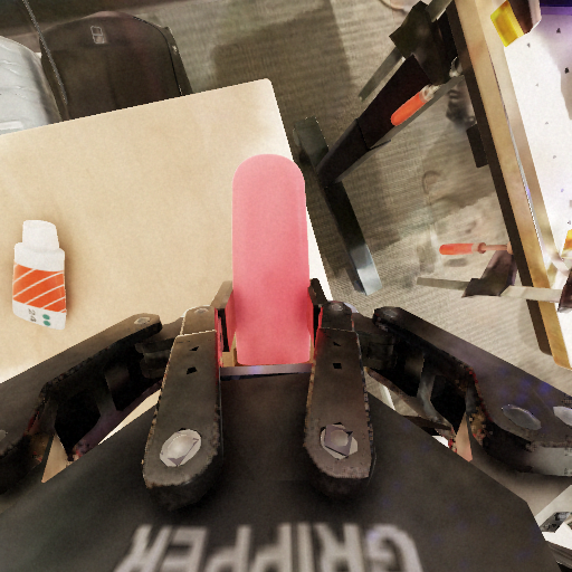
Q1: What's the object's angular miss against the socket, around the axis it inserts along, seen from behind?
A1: 8 degrees clockwise

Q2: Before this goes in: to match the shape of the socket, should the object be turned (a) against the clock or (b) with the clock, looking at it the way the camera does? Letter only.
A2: a

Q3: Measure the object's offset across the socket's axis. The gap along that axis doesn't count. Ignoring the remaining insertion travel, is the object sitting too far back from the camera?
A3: No.

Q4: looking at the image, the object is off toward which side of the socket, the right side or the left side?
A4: the right side
